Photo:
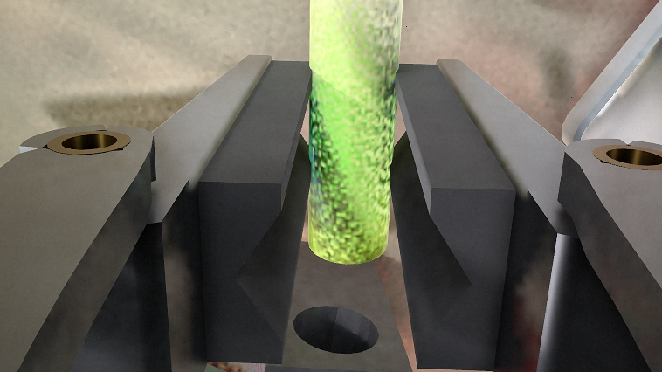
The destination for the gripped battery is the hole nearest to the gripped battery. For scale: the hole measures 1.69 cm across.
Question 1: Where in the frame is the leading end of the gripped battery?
[347, 245]

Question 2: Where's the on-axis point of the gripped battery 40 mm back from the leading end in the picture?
[355, 30]

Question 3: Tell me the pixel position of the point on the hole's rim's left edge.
[293, 320]

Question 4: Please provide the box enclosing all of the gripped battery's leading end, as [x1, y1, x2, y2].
[308, 227, 387, 266]

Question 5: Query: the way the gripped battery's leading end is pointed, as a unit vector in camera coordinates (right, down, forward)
[-0.02, 0.91, 0.42]

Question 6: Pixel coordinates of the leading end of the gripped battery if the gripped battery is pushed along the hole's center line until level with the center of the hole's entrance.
[333, 329]

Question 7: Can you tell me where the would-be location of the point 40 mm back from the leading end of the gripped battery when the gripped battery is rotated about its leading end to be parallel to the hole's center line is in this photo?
[384, 30]

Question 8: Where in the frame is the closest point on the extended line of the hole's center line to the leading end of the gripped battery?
[350, 245]

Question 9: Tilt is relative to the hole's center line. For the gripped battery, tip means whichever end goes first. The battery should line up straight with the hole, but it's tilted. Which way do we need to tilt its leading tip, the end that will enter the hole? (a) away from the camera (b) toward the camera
b

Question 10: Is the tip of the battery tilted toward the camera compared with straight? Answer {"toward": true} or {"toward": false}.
{"toward": false}

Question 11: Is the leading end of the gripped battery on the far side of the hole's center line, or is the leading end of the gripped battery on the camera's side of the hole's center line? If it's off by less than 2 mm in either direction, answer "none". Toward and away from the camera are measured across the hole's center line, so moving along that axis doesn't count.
none

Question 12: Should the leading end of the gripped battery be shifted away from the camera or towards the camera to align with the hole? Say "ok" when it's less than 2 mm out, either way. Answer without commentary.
ok

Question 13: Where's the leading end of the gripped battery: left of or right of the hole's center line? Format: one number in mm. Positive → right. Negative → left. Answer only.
-0.5
